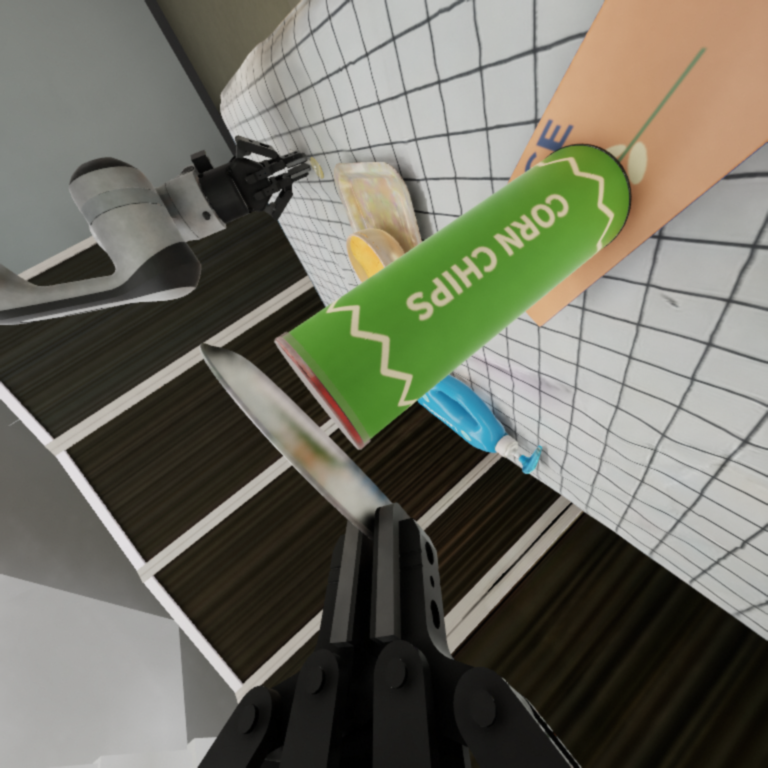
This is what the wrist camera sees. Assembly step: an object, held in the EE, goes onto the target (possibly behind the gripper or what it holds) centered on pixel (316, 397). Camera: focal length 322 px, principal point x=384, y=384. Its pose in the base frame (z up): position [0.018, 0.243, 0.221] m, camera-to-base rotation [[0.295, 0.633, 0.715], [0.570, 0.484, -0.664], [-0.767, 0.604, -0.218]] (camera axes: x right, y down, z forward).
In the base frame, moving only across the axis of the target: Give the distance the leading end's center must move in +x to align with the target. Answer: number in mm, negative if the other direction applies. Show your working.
Move down in the image ≈ -18.0 mm, along [0.71, 0.70, 0.00]
Move away from the camera ≈ -4.4 mm, along [0.70, -0.71, 0.00]
x: -18.0 × 0.71 + -4.4 × 0.7 = -15.9 mm
=> -15.9
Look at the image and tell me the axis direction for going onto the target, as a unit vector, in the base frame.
[0.00, 0.00, -1.00]
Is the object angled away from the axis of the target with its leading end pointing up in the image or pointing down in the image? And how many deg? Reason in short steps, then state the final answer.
Leading end at x=325, y=435
10 mm back along its center line: x=310, y=450
If it were straight, that would be at x=309, y=448
The difference has a component of 2.2 px down in the image
At about 1.99 px/mm, that's 2.2 / 1.99 = 1.1 mm
Its back end leans asin(1.1 / 10) = 6° that way, so its leading end points up in the image
=> 6 degrees up
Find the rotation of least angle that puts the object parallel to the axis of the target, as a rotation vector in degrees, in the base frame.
[4, -5, 0]
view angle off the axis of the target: 88 degrees
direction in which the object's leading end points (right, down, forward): [0.69, -0.69, 0.21]
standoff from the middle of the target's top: 8.4 mm
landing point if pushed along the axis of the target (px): x=338, y=425
